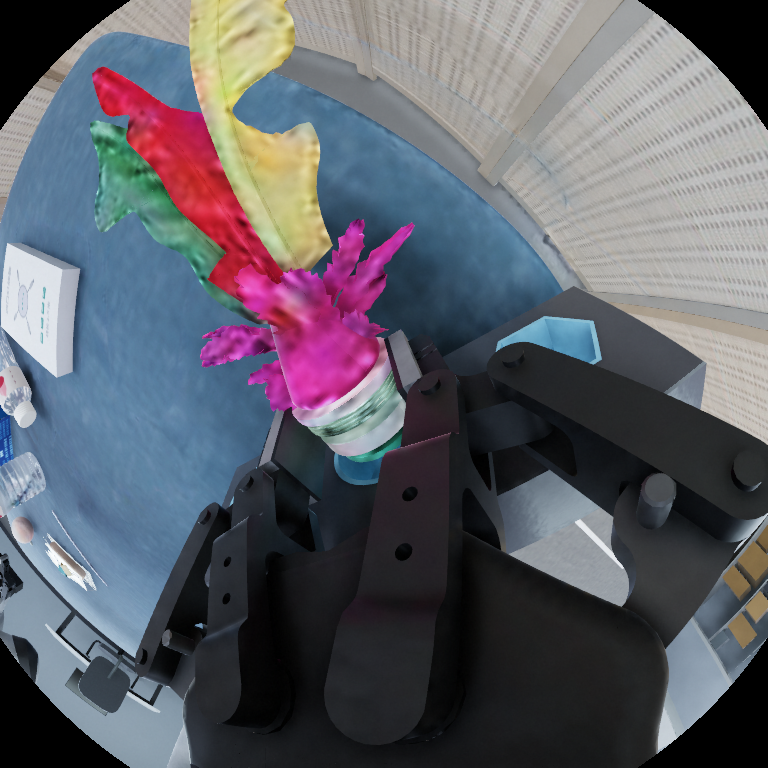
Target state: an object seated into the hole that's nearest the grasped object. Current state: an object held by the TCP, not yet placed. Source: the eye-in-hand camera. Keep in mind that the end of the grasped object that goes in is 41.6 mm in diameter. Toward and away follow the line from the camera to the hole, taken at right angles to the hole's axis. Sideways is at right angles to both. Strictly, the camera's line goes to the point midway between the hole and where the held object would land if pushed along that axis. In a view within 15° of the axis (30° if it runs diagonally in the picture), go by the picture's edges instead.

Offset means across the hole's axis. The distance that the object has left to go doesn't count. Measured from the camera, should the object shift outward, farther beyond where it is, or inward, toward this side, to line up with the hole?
Outward
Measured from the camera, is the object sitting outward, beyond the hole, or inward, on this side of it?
Inward
